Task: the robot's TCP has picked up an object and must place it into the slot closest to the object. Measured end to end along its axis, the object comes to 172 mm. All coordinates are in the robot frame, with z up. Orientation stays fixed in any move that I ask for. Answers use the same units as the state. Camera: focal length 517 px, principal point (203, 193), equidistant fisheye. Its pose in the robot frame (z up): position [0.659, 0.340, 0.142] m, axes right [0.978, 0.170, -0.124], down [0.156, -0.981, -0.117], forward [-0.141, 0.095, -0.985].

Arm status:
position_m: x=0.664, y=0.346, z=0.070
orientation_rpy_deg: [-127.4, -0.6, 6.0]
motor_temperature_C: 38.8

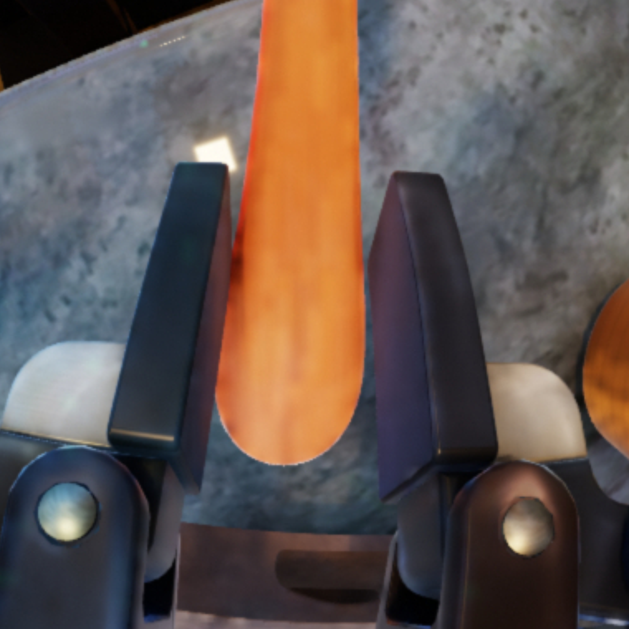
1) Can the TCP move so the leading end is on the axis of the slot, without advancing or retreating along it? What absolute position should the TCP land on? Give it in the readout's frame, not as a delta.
x=0.683, y=0.343, z=0.078

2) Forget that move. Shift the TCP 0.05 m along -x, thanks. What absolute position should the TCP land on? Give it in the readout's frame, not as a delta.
x=0.614, y=0.346, z=0.070
